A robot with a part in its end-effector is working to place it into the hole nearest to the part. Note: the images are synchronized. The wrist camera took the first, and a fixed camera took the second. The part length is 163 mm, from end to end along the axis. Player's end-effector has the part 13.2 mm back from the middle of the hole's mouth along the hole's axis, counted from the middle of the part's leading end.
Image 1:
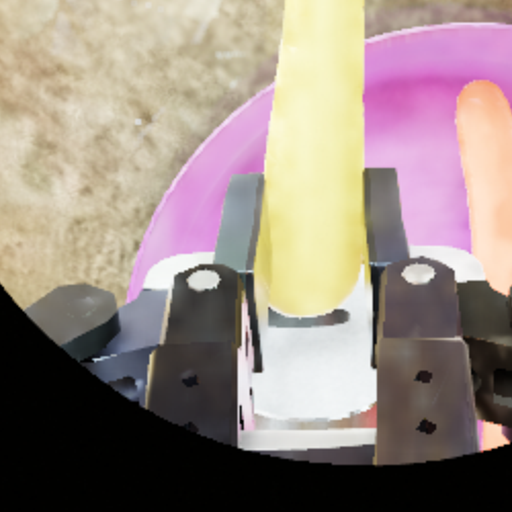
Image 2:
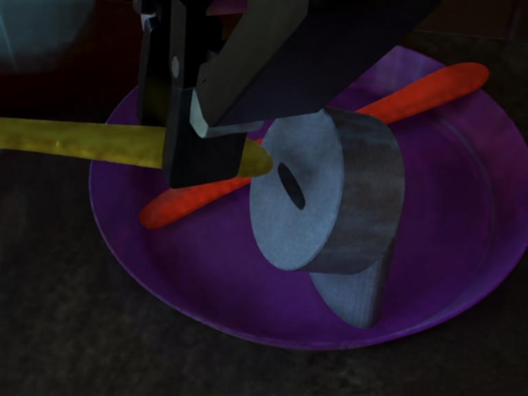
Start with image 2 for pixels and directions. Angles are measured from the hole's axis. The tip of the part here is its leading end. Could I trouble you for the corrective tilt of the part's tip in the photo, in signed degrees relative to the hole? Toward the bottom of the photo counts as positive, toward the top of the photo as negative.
+5°
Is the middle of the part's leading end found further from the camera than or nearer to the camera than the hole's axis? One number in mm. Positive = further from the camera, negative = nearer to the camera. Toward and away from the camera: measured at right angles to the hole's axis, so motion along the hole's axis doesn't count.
-5.8
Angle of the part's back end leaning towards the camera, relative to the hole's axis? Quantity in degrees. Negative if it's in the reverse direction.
1
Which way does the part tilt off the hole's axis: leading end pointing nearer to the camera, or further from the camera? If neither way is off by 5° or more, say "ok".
ok
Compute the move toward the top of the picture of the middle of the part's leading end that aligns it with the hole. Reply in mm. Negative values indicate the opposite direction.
-8.2
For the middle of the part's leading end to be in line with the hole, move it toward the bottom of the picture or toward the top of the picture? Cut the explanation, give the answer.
down
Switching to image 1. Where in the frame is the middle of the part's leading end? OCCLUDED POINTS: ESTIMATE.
(307, 314)
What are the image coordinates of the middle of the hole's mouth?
(301, 317)
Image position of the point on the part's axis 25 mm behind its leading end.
(308, 231)
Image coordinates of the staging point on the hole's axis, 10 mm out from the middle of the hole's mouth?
(304, 289)
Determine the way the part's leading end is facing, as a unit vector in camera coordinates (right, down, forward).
[0.02, 0.74, 0.67]
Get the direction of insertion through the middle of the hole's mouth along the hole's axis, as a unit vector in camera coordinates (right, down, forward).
[-0.05, 0.70, 0.71]
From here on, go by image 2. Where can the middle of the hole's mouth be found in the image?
(290, 185)
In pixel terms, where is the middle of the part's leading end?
(270, 157)
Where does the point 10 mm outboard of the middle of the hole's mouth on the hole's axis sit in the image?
(265, 181)
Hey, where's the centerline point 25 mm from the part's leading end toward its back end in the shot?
(200, 152)
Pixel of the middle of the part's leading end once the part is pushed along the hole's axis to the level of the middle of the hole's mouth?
(304, 162)
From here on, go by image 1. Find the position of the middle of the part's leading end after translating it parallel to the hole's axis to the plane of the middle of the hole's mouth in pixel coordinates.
(302, 351)
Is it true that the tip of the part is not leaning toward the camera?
No
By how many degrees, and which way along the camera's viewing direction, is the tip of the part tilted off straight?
2° toward the camera
